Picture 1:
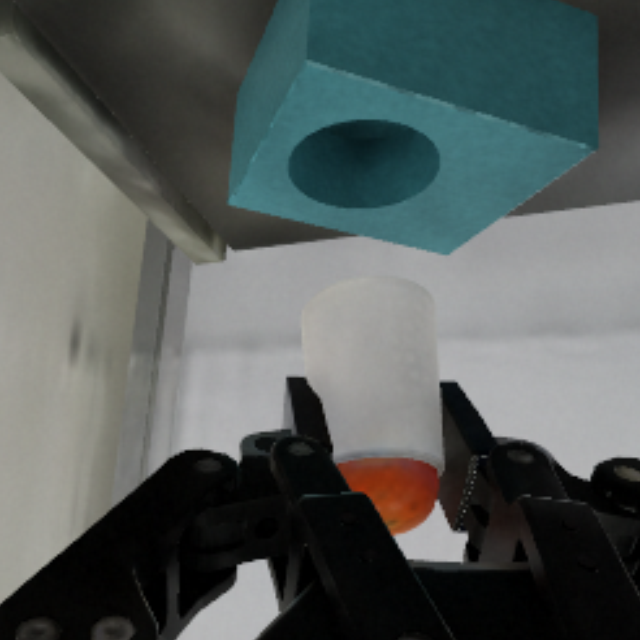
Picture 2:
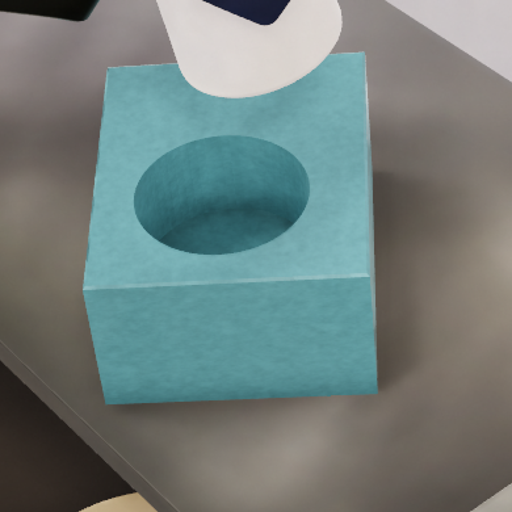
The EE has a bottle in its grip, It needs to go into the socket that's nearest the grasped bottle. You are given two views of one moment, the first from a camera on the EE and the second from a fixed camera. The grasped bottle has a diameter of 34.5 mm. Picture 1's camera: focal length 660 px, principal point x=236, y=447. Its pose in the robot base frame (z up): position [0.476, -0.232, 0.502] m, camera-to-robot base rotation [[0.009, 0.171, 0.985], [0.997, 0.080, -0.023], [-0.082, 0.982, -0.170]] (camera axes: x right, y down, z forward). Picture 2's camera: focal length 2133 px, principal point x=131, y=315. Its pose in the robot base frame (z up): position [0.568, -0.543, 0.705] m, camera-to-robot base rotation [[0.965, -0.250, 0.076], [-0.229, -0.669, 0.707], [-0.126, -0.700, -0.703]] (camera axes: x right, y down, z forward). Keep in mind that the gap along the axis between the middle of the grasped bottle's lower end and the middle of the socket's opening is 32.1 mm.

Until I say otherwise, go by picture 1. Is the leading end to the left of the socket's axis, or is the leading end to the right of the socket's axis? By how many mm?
3 mm right

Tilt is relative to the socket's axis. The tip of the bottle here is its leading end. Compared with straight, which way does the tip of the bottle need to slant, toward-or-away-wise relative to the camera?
Toward the camera

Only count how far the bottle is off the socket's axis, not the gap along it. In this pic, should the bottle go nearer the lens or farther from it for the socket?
Nearer

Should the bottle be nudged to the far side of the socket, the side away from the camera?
No

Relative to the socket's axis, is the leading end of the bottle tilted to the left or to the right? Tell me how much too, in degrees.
5° left

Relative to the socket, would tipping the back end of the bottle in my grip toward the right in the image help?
No
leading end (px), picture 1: x=366, y=311
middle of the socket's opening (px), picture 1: x=362, y=169
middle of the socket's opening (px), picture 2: x=221, y=193
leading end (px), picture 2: x=261, y=44
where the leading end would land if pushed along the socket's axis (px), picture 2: x=274, y=163
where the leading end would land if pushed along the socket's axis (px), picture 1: x=372, y=199

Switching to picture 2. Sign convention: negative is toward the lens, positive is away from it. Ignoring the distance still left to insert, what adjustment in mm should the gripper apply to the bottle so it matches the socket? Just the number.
-8

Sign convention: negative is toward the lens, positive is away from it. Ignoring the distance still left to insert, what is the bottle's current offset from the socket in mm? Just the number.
8

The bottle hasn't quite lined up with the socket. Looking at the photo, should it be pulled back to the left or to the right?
It should be pulled back to the left.

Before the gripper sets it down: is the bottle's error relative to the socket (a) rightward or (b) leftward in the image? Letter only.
a

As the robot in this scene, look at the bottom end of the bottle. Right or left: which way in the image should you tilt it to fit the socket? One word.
left

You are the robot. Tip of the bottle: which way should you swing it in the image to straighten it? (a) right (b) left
b
